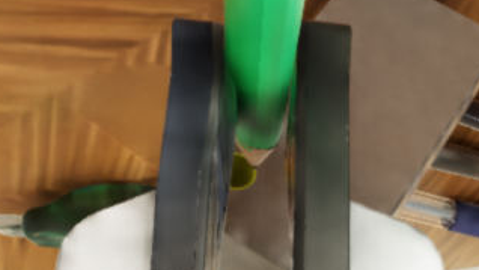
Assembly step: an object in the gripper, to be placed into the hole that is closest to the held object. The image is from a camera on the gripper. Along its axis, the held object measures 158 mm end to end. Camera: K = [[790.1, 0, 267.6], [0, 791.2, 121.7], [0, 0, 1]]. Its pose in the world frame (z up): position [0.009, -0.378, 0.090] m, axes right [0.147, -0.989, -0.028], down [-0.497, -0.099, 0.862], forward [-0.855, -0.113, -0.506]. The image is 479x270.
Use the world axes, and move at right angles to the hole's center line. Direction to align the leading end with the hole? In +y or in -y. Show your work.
Move right ≈ -3.7 mm, along [0.08, -1.00, 0.03]
Move away from the camera ≈ 0.1 mm, along [0.00, -0.03, -1.00]
y: -3.7 × -1.0 + 0.1 × -0.03 = 3.7 mm
Answer: +y
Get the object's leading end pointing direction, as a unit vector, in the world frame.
[-0.98, -0.10, -0.19]
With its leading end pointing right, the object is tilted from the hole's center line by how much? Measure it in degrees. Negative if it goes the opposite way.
+1
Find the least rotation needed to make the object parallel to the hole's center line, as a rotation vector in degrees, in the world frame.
[-1, 11, -1]
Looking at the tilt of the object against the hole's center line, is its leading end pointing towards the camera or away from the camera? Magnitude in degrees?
Away, 11 degrees
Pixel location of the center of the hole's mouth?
(234, 170)
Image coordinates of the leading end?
(253, 167)
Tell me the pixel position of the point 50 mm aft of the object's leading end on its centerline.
(261, 61)
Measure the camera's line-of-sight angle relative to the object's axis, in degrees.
16 degrees
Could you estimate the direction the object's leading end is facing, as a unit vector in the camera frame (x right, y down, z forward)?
[-0.04, 0.34, 0.94]
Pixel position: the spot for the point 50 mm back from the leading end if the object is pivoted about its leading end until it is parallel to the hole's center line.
(271, 2)
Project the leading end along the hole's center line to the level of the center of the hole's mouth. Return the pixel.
(253, 172)
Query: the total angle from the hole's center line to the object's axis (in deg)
11 degrees
